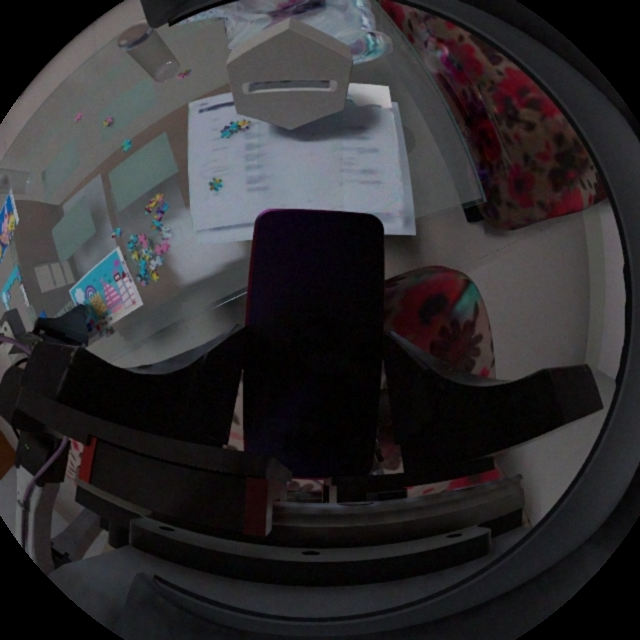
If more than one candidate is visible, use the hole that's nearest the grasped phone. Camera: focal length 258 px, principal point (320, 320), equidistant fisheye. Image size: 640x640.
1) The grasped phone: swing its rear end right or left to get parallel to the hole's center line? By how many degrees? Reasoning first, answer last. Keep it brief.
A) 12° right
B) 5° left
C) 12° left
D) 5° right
Leading end at (320, 211)
50 mm back along its center line: (316, 287)
If it were straight, that would be at (324, 286)
The difference has a component of 7.4 px left
At about 1.7 px/mm, that's 7.4 / 1.7 = 4.4 mm
Its rear end leans asin(4.4 / 50) = 5° that way, so its leading end points right
Answer: D
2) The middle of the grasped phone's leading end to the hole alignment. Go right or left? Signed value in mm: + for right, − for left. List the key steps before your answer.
Leading end at (320, 211), hole at (289, 85)
Gap along the axis ≈ 171.7 mm
Pushed straight in, it lands at (312, 77)
Its miss has a component of 23.5 px right
Scale that way ≈ 1.0 px/mm
Offset = 23.5 / 1.0 = 23.5 mm
Answer: -23.5
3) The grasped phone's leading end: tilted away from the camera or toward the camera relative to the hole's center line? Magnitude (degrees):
toward, 4°
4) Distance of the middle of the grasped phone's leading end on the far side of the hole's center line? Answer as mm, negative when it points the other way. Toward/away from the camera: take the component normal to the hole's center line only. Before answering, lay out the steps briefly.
Leading end at (320, 211), hole at (289, 85)
Gap along the axis ≈ 171.7 mm
Pushed straight in, it lands at (312, 77)
Its miss has a component of 7.5 px toward the camera
Scale that way ≈ 0.75 px/mm
Offset = 7.5 / 0.75 = 10.0 mm
Answer: -10.0
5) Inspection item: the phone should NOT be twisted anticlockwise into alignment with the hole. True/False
True
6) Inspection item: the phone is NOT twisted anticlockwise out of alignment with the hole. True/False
False
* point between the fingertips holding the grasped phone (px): (314, 327)
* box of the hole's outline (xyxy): [246, 80, 332, 93]
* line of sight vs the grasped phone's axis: 62°
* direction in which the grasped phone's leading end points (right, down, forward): [0.05, -1.00, 0.06]
